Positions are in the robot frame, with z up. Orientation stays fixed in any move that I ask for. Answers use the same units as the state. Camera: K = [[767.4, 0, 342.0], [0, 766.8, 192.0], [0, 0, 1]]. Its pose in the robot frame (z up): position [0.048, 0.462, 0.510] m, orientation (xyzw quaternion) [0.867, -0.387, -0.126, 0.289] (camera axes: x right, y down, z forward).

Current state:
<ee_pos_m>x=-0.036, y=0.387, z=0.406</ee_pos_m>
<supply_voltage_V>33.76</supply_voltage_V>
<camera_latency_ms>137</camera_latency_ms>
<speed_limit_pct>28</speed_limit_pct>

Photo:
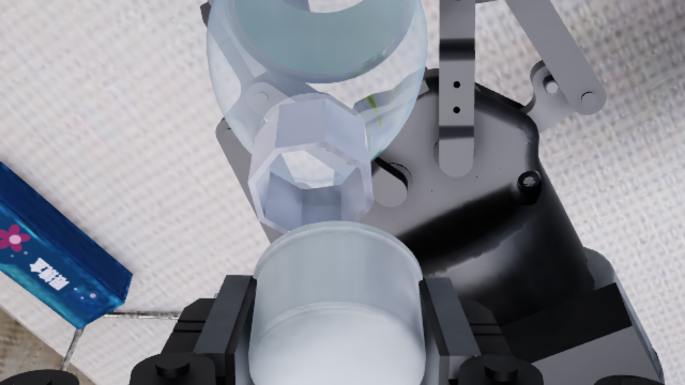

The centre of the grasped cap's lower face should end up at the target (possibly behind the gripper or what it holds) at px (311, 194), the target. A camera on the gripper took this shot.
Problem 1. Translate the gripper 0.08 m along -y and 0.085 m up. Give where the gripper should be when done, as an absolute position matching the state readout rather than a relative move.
x=-0.036, y=0.307, z=0.491

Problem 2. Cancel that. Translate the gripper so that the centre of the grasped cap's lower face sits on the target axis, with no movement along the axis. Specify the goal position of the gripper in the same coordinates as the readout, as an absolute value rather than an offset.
x=-0.033, y=0.397, z=0.406
